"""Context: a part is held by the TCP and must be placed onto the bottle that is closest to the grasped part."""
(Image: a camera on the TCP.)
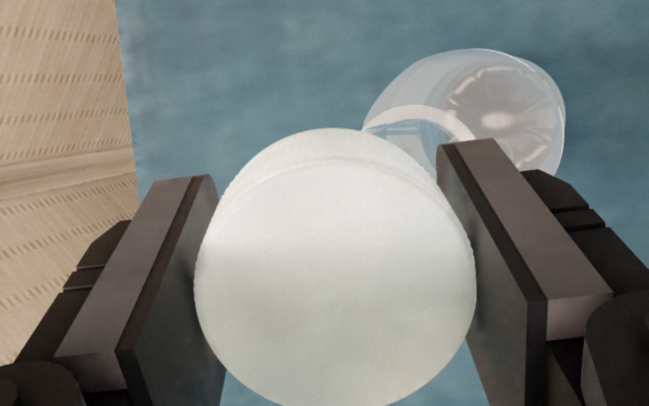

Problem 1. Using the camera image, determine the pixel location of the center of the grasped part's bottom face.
(332, 239)
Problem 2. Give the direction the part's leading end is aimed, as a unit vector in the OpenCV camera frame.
[-0.01, -0.33, 0.95]
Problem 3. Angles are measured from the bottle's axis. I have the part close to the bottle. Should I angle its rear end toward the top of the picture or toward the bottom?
Top
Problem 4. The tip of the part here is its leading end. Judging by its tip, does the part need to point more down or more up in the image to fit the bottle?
down
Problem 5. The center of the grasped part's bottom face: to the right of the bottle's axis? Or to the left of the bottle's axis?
Right
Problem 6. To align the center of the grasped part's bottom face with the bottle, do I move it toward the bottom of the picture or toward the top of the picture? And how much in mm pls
0 mm
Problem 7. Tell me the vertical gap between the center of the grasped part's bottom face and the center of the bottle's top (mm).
39
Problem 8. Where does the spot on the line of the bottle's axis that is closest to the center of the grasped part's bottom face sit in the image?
(318, 238)
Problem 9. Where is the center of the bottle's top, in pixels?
(392, 190)
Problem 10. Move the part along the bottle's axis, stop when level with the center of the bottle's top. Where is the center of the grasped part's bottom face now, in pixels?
(402, 191)
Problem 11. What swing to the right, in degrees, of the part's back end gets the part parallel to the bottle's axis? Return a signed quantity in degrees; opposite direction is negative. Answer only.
-22
